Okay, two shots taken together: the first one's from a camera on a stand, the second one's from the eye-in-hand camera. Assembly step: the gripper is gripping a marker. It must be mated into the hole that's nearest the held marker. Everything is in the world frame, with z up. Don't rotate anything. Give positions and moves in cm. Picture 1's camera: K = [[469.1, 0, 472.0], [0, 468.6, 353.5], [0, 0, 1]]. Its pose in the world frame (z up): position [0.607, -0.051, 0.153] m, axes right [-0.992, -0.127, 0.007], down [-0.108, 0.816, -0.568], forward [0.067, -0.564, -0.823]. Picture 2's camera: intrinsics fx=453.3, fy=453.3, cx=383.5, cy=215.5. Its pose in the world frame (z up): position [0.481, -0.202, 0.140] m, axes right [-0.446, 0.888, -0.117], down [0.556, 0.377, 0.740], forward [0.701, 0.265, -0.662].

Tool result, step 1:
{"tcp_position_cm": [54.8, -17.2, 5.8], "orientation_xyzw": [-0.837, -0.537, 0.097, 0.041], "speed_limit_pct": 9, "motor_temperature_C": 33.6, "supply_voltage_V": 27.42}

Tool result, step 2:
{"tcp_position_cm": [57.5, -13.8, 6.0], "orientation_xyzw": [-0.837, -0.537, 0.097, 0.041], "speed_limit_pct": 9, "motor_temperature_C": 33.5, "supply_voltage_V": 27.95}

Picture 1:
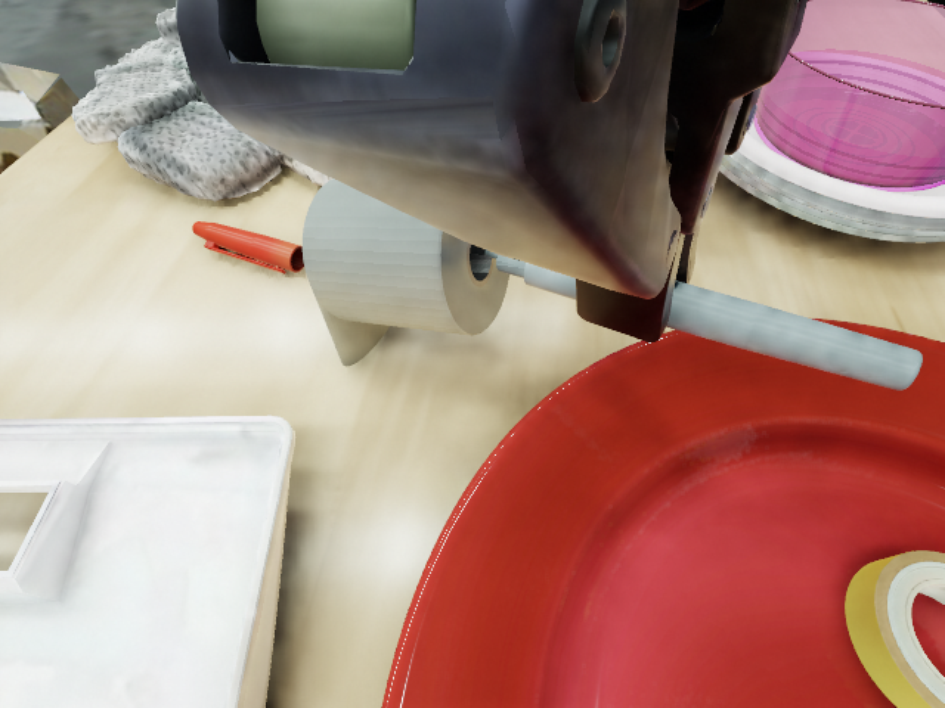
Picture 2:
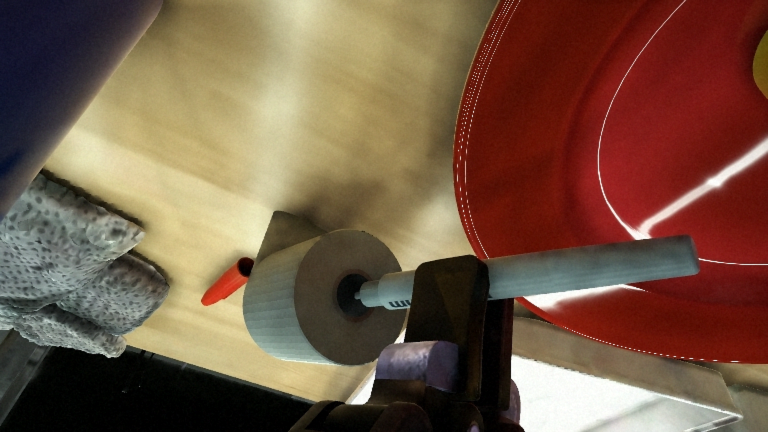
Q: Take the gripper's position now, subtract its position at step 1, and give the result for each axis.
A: [2.7, 3.4, 0.2]
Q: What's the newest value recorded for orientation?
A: [-0.837, -0.537, 0.097, 0.041]
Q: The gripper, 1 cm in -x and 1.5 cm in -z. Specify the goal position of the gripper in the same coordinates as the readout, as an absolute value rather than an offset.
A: [56.5, -13.8, 4.5]
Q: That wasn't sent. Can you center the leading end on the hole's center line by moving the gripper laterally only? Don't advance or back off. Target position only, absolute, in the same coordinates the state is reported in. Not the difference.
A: [57.5, -13.7, 5.9]
